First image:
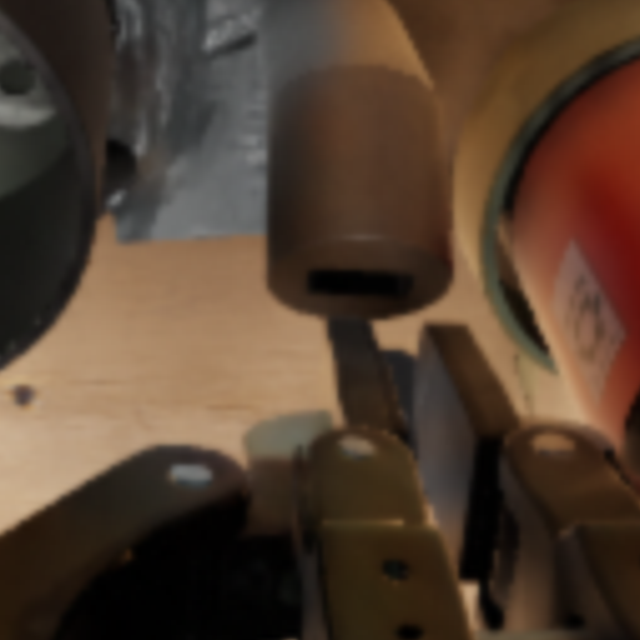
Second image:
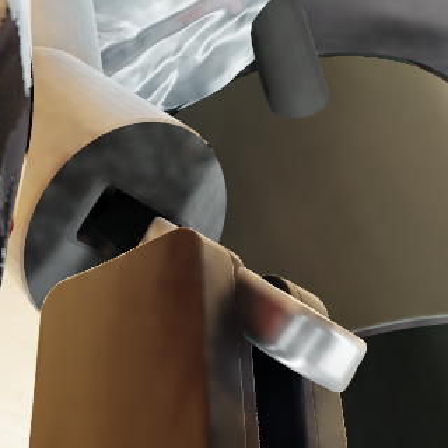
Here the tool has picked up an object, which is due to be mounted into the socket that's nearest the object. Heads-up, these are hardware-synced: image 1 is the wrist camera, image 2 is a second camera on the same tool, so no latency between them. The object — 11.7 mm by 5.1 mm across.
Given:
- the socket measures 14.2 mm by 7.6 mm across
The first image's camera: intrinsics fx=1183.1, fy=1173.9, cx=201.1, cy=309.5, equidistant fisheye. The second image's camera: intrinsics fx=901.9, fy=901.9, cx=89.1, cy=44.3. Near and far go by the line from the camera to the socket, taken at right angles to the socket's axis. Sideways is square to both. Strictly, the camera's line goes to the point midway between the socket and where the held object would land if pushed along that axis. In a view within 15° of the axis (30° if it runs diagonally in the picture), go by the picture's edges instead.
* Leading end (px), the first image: x=382, y=352
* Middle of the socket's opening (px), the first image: x=359, y=283
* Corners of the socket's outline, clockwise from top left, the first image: x=317, y=270, x=409, y=275, x=400, y=296, x=311, y=291
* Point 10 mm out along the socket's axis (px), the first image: x=360, y=342
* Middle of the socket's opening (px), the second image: x=130, y=232
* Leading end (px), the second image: x=167, y=247
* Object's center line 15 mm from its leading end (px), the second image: x=256, y=306
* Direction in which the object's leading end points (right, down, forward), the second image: [-0.50, -0.19, 0.85]
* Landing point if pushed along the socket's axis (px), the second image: x=119, y=207
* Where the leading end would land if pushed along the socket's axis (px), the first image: x=381, y=290
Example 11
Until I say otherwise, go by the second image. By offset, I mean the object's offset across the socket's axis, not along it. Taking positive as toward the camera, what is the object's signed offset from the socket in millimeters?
+4.0 mm
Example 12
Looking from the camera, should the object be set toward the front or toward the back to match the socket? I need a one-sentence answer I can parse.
It should be set toward the back.
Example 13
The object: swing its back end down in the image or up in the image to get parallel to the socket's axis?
Down
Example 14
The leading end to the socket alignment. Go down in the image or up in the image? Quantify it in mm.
1.3 mm down
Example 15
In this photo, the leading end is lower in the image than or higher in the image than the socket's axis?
Higher
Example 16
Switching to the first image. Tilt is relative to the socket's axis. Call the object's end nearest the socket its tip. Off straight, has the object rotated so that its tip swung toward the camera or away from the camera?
Toward the camera
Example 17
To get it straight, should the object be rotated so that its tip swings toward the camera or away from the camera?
Away from the camera
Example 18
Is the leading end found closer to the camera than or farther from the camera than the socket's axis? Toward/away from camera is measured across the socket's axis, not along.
Farther
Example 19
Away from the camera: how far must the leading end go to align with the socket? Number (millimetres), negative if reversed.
-2.5
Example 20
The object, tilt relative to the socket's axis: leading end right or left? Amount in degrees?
1° left
